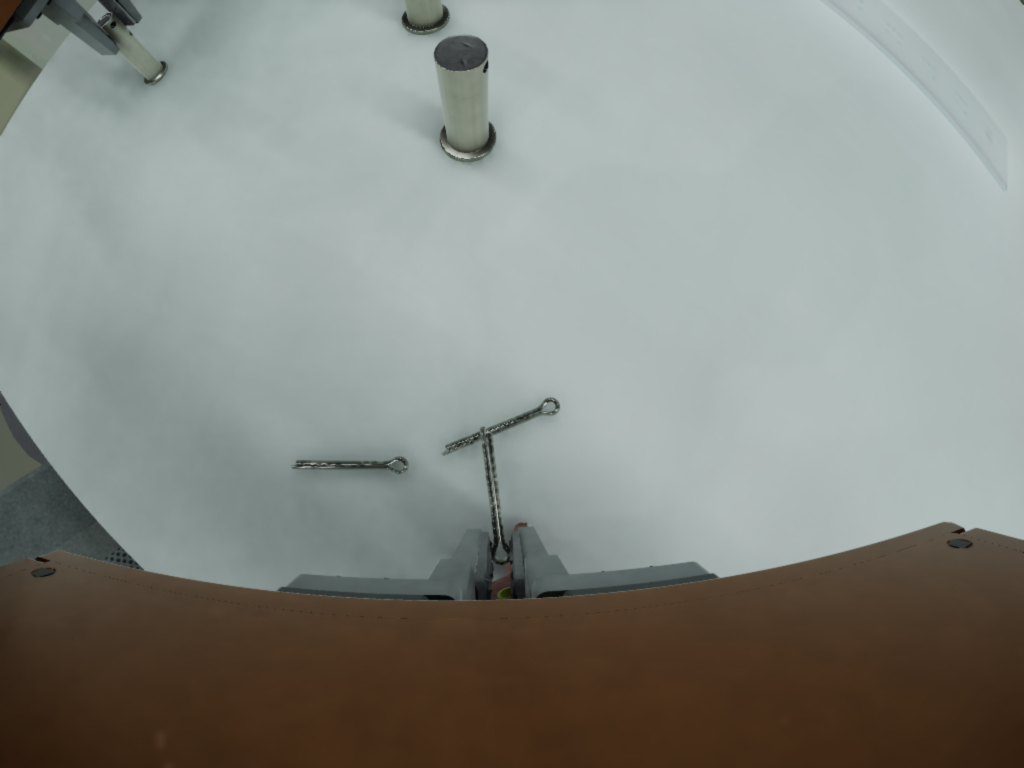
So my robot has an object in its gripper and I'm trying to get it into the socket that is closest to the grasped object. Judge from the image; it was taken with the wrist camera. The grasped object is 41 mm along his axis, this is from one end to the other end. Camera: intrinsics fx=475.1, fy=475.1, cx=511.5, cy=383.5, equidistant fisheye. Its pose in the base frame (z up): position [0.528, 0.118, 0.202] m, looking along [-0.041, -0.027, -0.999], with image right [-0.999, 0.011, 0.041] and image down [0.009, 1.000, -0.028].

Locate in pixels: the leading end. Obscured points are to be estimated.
(502, 564)

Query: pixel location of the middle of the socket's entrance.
(515, 590)

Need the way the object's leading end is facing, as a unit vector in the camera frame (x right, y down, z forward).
[0.11, 0.99, -0.02]

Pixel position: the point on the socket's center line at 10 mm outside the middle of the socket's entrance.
(506, 560)

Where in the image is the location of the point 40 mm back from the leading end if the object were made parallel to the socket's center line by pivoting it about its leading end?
(462, 433)

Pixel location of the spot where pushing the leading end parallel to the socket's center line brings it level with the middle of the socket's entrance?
(510, 589)

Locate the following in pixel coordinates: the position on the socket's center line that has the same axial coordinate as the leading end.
(508, 565)

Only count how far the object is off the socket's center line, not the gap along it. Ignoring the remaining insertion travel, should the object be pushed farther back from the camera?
No.

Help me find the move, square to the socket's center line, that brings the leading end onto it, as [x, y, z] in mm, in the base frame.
[-1.5, -0.4, 2.1]

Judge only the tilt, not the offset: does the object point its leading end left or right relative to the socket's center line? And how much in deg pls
Left, 9.4°

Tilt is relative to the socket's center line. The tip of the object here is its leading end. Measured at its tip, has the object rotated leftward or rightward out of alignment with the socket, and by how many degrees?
Leftward, 9.4°

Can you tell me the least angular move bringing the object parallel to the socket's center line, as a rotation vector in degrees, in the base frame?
[0, 0, 9]
